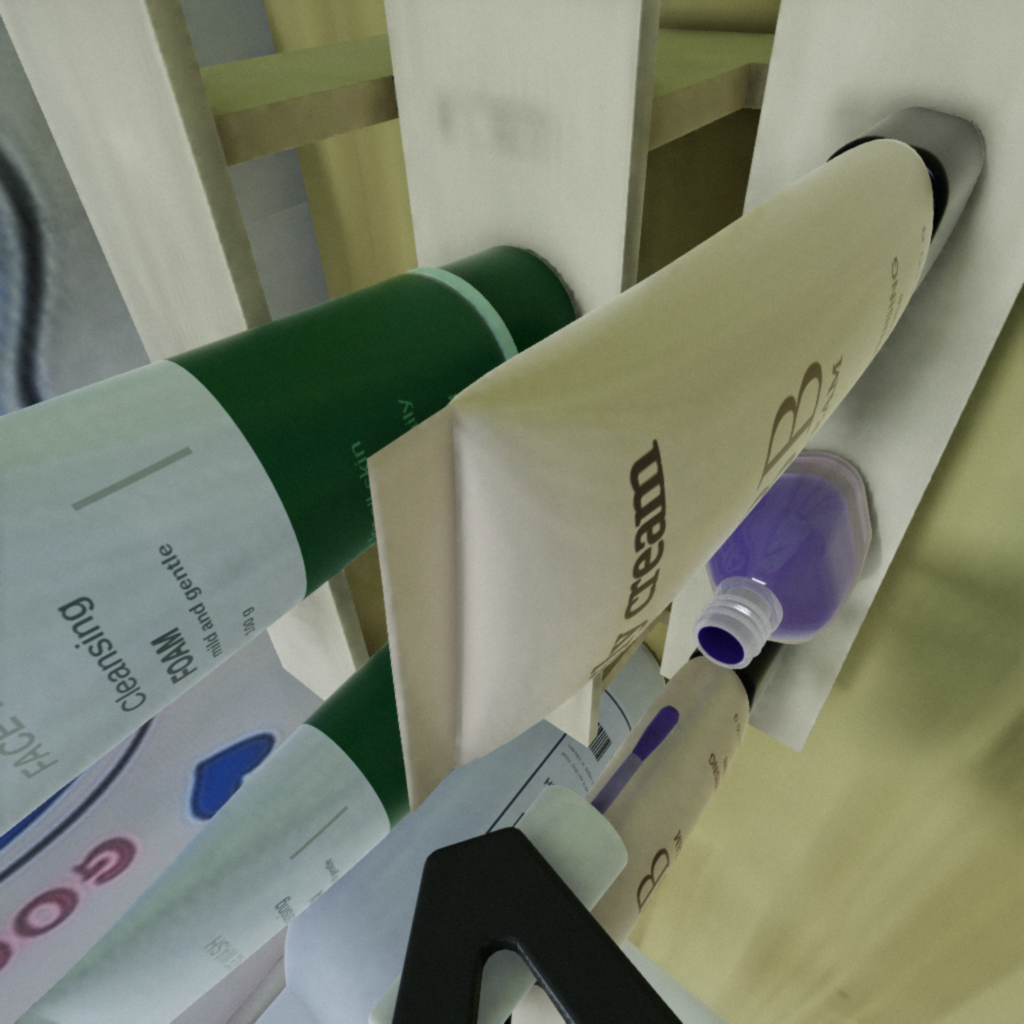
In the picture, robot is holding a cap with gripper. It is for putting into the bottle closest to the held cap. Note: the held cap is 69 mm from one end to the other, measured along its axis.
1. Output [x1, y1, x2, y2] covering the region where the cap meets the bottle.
[560, 570, 820, 830]
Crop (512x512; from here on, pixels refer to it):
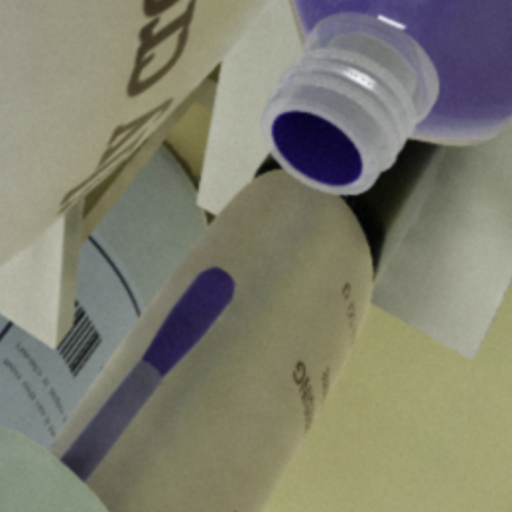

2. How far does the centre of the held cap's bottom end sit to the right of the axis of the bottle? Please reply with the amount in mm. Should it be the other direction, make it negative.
-0.4

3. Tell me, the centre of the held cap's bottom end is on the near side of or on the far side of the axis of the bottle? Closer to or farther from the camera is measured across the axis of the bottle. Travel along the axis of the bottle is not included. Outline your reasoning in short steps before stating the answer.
Leading end at x=222, y=278, bottle at x=315, y=149
Gap along the axis ≈ 12.7 mm
Pushed straight in, it lands at x=283, y=188
Its miss has a component of 50.8 px to the far side
Scale that way ≈ 6.12 px/mm
Offset = 50.8 / 6.12 = 8.3 mm
Answer: far side

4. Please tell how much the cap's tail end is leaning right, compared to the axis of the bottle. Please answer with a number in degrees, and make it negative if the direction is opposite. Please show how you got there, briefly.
Leading end at x=222, y=278
20 mm back along its center line: x=101, y=433
If it were straight, that would be at x=111, y=440
The difference has a component of 11.8 px left
At about 12.23 px/mm, that's 11.8 / 12.23 = 1.0 mm
Its tail end leans asin(1.0 / 20) = 3° that way, so its leading end points right
Answer: -3
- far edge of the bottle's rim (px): x=299, y=172
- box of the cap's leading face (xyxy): [204, 261, 240, 294]
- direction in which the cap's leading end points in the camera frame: [0.66, -0.52, 0.55]
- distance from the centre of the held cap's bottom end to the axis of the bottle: 8.3 mm
